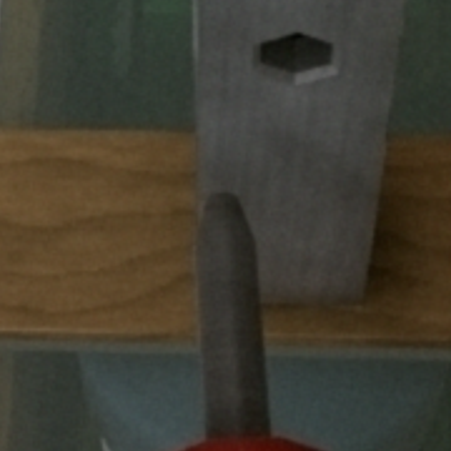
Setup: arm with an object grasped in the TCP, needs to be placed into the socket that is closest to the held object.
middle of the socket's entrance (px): (296, 58)

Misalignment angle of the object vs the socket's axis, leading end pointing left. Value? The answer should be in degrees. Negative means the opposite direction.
5

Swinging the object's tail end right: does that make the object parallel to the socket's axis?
no
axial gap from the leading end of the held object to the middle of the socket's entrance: 13 mm

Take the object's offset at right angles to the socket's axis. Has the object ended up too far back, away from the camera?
Yes

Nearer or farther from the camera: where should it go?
nearer
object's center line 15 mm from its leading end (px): (231, 343)
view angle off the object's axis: 63 degrees

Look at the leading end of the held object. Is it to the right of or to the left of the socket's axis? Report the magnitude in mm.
7 mm left
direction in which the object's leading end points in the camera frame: [-0.05, -0.83, 0.56]

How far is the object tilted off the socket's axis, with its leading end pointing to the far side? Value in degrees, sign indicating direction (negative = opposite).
-1

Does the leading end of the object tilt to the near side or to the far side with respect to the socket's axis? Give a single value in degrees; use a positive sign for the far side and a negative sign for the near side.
-1
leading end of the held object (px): (221, 198)
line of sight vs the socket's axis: 58 degrees
